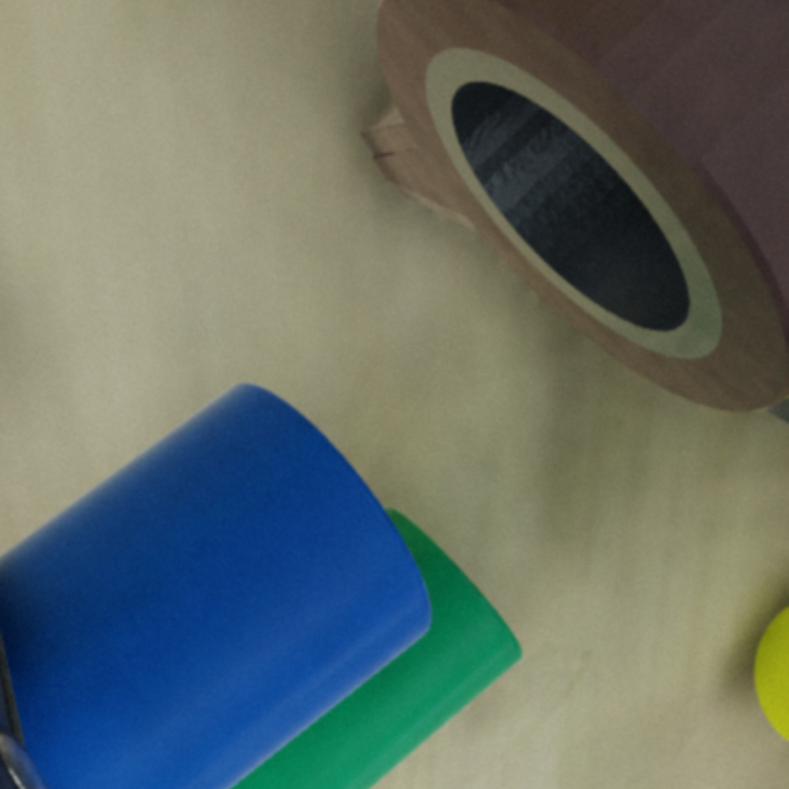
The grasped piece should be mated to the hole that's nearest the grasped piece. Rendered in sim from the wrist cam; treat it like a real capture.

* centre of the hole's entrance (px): (564, 211)
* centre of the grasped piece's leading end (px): (330, 507)
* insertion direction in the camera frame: [0.73, -0.68, -0.06]
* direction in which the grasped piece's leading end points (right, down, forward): [0.79, -0.59, 0.15]
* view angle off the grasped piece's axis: 75°
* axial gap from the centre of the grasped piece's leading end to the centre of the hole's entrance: 36.3 mm
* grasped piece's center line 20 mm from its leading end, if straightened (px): (176, 650)
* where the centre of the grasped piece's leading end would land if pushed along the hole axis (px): (619, 239)
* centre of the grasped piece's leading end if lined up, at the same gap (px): (290, 467)
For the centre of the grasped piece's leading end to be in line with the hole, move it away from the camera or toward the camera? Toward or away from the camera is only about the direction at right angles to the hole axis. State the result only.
away
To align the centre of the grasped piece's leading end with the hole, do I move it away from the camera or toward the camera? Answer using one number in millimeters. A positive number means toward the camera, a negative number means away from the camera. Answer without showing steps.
-5.5
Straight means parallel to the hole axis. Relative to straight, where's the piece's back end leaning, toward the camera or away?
It's leaning toward the camera.
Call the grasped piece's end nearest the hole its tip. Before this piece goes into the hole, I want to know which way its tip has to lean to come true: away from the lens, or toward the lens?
Toward the lens
